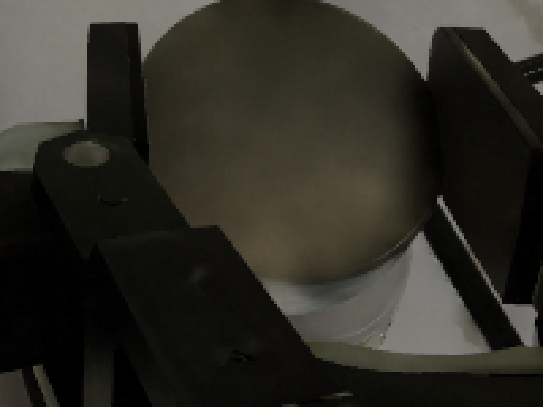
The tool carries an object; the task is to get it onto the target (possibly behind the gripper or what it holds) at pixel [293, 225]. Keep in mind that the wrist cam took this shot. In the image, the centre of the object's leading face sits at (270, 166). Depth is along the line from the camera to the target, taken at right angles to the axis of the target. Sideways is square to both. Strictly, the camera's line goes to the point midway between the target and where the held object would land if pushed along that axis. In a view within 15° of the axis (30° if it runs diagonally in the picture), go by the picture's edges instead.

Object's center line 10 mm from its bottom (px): (282, 137)
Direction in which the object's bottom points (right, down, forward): [-0.05, 0.54, 0.84]
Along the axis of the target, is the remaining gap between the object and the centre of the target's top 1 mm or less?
No
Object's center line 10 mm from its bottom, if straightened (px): (287, 133)
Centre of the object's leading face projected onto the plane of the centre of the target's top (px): (252, 200)
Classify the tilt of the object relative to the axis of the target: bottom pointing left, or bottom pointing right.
Right
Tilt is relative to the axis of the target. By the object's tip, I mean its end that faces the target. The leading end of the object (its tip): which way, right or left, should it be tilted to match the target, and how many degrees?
Left, 2°
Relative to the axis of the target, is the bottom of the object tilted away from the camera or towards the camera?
Away
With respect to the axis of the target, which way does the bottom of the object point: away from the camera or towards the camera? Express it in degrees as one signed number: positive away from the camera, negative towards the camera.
+5
